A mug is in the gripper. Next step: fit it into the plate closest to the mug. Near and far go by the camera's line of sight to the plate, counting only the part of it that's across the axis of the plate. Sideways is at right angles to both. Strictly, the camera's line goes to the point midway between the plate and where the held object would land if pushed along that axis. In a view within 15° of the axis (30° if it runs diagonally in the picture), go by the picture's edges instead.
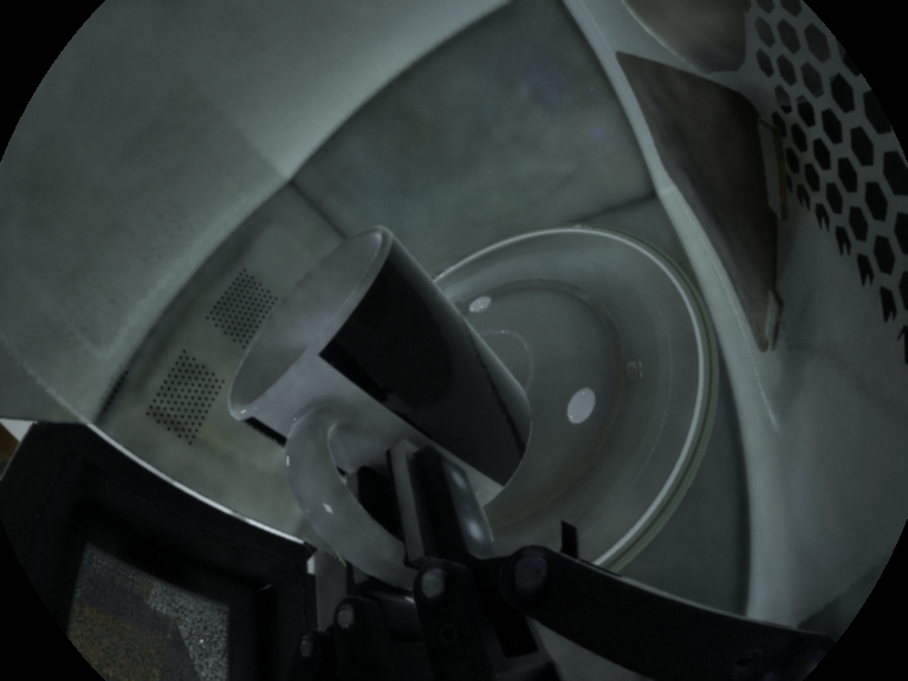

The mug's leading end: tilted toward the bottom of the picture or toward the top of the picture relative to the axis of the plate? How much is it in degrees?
Down, 1 degree
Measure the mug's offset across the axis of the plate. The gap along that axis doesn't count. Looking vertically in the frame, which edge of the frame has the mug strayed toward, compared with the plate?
The bottom edge
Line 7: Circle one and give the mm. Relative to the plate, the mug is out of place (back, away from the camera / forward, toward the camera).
Forward, toward the camera, 38.1 mm
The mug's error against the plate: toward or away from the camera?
Toward
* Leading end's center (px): (455, 439)
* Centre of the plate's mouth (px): (464, 373)
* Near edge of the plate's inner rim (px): (647, 498)
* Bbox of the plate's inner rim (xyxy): [327, 233, 692, 600]
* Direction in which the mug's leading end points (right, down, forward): [0.56, 0.60, 0.57]
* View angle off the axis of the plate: 51 degrees
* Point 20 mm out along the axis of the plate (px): (443, 353)
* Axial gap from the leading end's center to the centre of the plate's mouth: 8.4 mm
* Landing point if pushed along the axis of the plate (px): (465, 445)
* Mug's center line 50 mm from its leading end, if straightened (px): (382, 385)
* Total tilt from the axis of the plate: 1 degree
